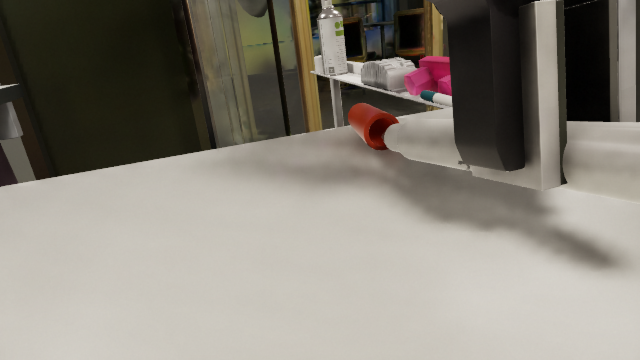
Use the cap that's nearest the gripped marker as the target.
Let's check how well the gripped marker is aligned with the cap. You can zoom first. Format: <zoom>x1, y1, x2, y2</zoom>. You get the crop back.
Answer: <zoom>330, 80, 430, 180</zoom>
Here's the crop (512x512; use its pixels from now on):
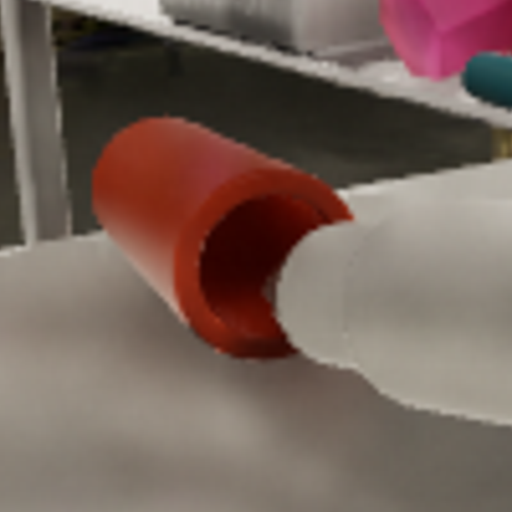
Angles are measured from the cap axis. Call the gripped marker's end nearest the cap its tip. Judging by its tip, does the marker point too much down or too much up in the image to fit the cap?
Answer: down
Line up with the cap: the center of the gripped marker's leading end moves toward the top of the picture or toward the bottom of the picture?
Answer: up
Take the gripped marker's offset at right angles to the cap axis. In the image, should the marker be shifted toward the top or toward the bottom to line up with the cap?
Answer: Toward the top
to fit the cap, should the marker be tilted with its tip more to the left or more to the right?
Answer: right
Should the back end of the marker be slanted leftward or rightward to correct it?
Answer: It should be slanted leftward.
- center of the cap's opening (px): [270, 267]
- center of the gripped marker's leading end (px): [268, 286]
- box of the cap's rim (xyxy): [201, 196, 339, 336]
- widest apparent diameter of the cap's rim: 147 px
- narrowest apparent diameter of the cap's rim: 133 px
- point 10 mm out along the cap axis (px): [309, 295]
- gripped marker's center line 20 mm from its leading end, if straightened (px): [350, 347]
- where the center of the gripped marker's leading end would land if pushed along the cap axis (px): [267, 285]
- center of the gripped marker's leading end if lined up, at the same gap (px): [271, 268]
